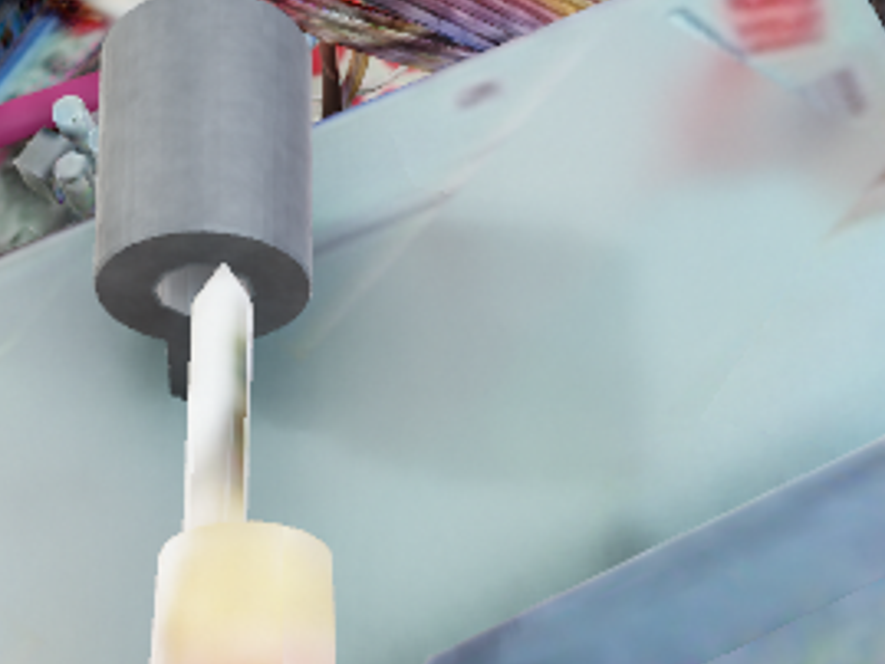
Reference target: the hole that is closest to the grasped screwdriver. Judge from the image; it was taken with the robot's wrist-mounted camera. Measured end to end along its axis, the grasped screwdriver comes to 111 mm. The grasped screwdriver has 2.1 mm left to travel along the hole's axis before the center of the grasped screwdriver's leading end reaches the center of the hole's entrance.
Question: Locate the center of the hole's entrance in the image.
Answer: x=203, y=292
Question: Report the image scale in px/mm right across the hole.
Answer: 9.9
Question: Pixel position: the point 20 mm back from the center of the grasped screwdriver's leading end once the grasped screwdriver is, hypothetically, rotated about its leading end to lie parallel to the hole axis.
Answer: x=221, y=457
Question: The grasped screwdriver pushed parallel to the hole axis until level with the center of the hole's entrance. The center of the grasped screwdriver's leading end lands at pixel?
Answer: x=224, y=241
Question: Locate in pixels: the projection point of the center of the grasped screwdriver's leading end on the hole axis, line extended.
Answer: x=202, y=310
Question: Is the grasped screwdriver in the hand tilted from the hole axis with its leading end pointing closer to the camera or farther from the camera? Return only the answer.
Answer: Farther
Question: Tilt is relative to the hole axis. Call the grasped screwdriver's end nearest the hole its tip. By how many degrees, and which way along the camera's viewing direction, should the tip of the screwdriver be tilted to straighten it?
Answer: 6° toward the camera
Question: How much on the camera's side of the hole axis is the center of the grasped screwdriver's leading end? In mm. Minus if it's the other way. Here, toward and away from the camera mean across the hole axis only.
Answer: 9.2
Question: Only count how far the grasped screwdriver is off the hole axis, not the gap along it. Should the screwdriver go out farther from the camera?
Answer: Yes
